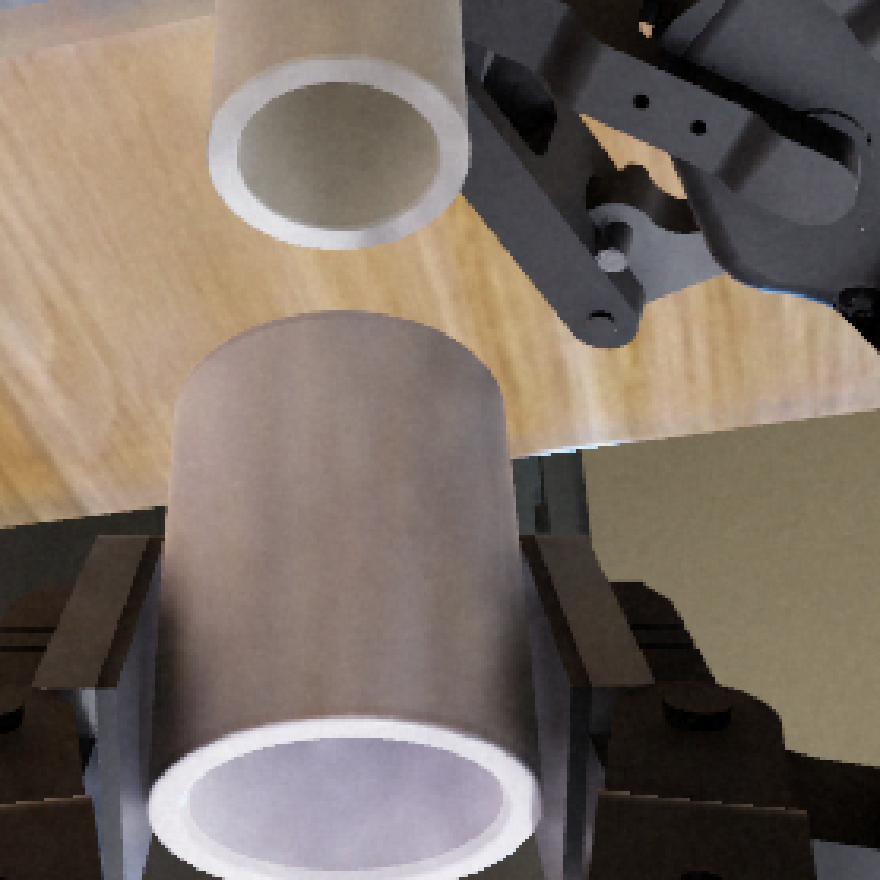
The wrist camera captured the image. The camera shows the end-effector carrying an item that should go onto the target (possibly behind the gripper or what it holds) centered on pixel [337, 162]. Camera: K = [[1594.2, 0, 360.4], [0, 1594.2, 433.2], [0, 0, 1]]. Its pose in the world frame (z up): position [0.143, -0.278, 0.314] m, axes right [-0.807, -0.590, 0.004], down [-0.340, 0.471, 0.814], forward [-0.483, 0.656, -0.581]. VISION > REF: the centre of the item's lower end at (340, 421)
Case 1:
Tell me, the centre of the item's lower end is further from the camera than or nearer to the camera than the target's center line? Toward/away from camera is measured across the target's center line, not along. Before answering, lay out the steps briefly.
Leading end at (340, 421), target at (337, 162)
Gap along the axis ≈ 20.6 mm
Pushed straight on, it lands at (340, 269)
Its miss has a component of 107.3 px further from the camera
Scale that way ≈ 6.53 px/mm
Offset = 107.3 / 6.53 = 16.4 mm
Answer: further
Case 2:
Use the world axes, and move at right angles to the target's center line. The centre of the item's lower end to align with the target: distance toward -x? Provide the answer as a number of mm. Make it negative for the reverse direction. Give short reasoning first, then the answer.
Move to the right ≈ -0.4 mm, along [-0.82, -0.58, 0.00]
Move further from the camera ≈ -16.4 mm, along [-0.58, 0.82, 0.00]
x: -0.4 × -0.82 + -16.4 × -0.58 = 9.8 mm
Answer: -9.8
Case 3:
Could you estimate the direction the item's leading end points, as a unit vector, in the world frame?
[-0.02, 0.06, -1.00]
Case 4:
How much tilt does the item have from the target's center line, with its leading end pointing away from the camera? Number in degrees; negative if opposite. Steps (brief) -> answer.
Leading end at (340, 421)
30 mm back along its center line: (343, 676)
If it were straight, that would be at (338, 686)
The difference has a component of 9.1 px nearer to the camera
At about 4.98 px/mm, that's 9.1 / 4.98 = 1.8 mm
Its back end leans asin(1.8 / 30) = 3° that way, so its leading end points further from the camera
Answer: 3
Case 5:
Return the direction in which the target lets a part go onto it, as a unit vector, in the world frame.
[0.00, 0.00, -1.00]
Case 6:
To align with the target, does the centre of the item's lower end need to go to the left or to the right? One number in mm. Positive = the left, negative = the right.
0.4
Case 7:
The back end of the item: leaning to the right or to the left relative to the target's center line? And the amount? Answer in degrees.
right, 1°
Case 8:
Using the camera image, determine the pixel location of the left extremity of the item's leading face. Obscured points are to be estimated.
(174, 422)
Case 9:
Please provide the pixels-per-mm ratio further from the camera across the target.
7.1
